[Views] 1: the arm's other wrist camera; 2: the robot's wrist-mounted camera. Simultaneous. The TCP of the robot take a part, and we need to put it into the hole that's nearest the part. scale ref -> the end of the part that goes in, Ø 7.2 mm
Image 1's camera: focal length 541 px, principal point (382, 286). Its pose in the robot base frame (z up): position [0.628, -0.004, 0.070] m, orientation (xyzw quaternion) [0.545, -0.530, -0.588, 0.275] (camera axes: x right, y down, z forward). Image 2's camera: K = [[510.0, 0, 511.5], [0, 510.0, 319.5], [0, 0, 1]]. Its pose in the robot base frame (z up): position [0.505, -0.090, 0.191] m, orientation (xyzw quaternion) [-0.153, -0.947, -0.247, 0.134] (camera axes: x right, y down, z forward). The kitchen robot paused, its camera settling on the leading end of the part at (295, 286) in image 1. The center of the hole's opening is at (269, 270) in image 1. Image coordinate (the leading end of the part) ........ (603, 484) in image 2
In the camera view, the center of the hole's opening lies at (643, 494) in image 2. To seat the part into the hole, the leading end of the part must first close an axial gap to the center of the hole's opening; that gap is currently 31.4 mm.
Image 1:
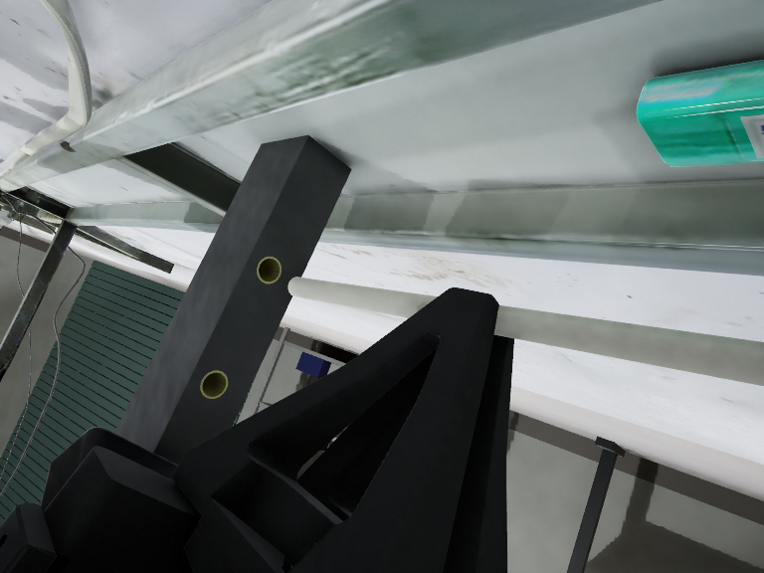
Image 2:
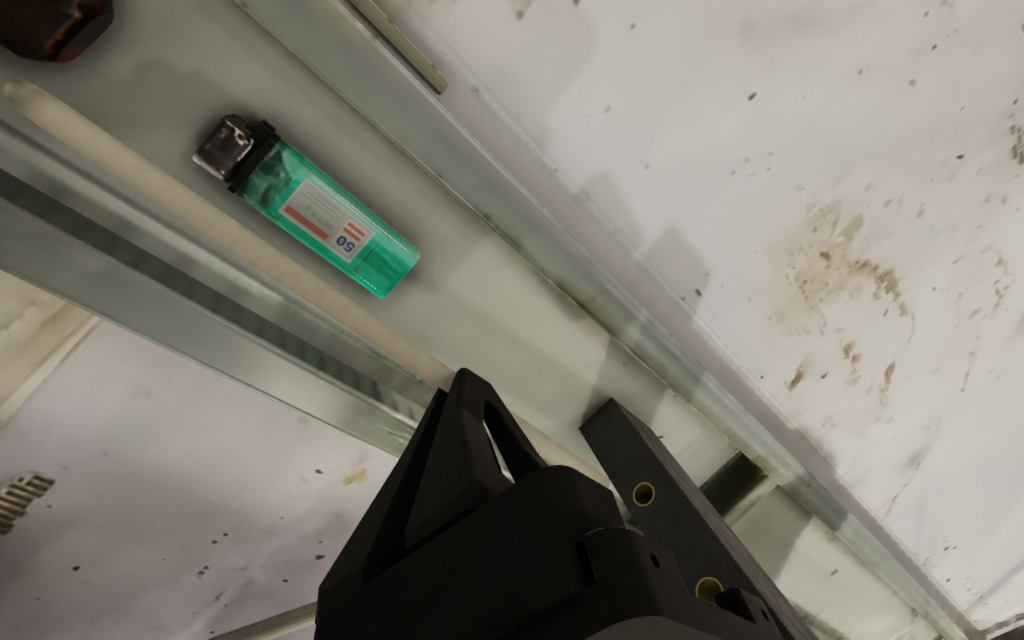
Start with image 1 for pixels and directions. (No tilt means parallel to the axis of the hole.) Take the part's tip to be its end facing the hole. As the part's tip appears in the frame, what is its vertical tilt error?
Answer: Tip tilted down

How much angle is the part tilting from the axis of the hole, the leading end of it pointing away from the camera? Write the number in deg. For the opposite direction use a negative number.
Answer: -0.9

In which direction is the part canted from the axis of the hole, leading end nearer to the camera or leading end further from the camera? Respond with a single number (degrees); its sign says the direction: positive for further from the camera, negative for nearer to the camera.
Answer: -0.9

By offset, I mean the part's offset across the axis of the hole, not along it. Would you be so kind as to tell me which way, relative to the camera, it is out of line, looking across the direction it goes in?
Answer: Toward the camera
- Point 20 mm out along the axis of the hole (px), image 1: (294, 274)
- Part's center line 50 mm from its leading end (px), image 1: (388, 301)
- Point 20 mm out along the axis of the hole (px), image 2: (619, 478)
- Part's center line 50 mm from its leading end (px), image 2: (527, 433)
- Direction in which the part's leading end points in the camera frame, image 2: [0.67, 0.55, 0.50]
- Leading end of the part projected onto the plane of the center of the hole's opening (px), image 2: (642, 509)
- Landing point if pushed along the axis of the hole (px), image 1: (255, 277)
